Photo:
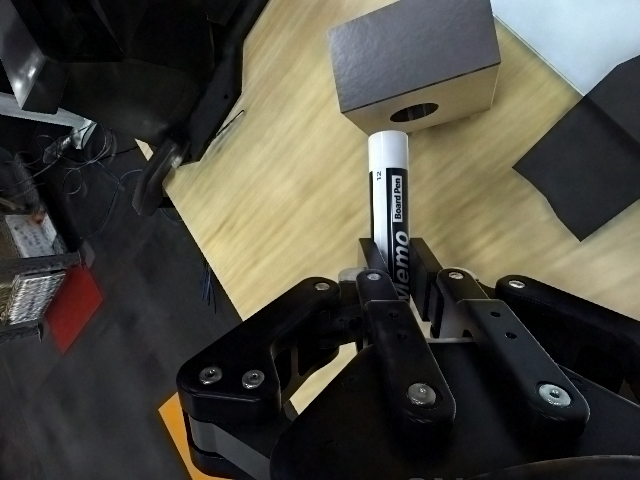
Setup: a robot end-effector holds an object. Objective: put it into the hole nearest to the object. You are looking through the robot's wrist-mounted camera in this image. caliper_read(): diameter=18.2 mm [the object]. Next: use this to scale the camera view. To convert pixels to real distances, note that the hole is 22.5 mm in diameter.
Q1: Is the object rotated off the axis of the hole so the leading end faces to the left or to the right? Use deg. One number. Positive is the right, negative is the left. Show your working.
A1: Leading end at (387, 137)
50 mm back along its center line: (389, 244)
If it were straight, that would be at (406, 242)
The difference has a component of 15.9 px to the left
At about 2.22 px/mm, that's 15.9 / 2.22 = 7.2 mm
Its tail end leans asin(7.2 / 50) = 8° that way, so its leading end points to the right
Final answer: +8
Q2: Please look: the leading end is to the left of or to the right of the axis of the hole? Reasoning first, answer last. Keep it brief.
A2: Leading end at (387, 137), hole at (413, 113)
Gap along the axis ≈ 9.6 mm
Pushed straight in, it lands at (384, 117)
Its miss has a component of 30.1 px to the left
Scale that way ≈ 2.21 px/mm
Offset = 30.1 / 2.21 = 13.6 mm
Final answer: left
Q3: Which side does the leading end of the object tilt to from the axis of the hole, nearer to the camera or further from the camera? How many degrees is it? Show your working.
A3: If it were straight, the object would be seen about 76° from end-on
It's seen about 69° from end-on
Its tail end leans 76 - 69 = 7° nearer to the camera, so its leading end points further from the camera
Final answer: 7° further
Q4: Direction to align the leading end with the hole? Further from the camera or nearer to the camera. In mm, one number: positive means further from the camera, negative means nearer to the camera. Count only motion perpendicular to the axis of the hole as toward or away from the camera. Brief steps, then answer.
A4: Leading end at (387, 137), hole at (413, 113)
Gap along the axis ≈ 9.6 mm
Pushed straight in, it lands at (384, 117)
Its miss has a component of 3.7 px nearer to the camera
Scale that way ≈ 0.64 px/mm
Offset = 3.7 / 0.64 = 5.8 mm
Final answer: +5.8
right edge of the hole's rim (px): (438, 106)
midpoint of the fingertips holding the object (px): (389, 256)
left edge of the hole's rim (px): (390, 119)
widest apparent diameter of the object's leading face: 40 px
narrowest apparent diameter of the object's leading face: 15 px
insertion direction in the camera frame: [-0.17, -0.98, 0.01]
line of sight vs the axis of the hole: 73°
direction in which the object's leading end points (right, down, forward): [0.00, -1.00, 0.10]
